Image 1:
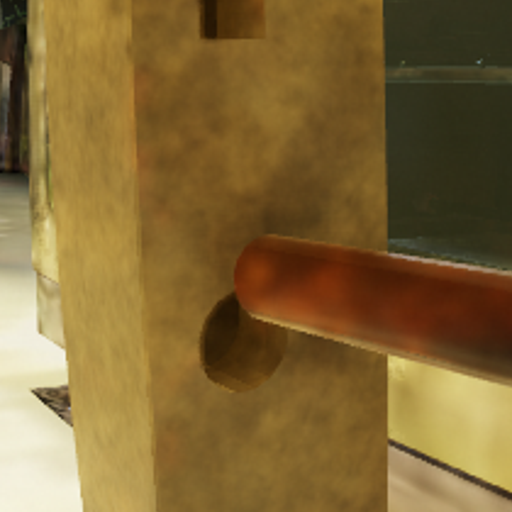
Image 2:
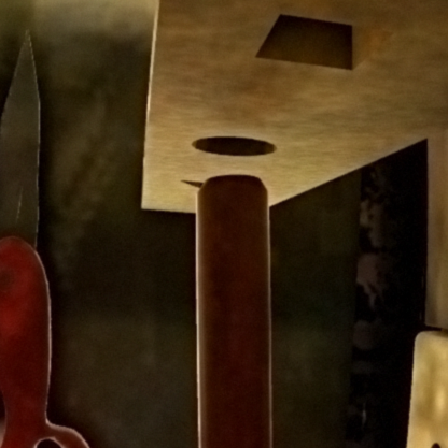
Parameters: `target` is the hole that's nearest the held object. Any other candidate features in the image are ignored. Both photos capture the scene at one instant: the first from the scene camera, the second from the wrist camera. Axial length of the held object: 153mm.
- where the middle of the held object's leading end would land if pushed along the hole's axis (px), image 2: [235, 131]
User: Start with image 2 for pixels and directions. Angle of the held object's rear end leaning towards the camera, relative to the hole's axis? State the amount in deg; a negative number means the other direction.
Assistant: 1
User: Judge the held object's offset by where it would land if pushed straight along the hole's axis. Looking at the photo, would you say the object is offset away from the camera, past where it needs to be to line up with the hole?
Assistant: No
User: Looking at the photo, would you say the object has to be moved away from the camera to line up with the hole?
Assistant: Yes
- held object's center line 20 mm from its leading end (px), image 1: [385, 299]
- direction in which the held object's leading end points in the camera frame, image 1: [-0.61, -0.10, 0.78]
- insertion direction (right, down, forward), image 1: [-0.57, -0.14, 0.81]
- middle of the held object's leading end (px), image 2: [232, 179]
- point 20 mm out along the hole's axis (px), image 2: [226, 290]
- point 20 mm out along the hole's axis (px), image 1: [348, 384]
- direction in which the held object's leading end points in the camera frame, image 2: [-0.01, -0.98, 0.19]
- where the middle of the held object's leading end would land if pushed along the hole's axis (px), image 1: [230, 265]
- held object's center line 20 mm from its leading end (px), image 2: [234, 343]
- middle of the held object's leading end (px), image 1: [259, 274]
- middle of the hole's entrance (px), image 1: [244, 341]
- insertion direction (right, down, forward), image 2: [0.05, -0.98, 0.17]
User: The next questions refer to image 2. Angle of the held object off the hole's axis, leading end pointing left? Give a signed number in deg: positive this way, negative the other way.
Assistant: 4
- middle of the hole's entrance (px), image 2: [234, 147]
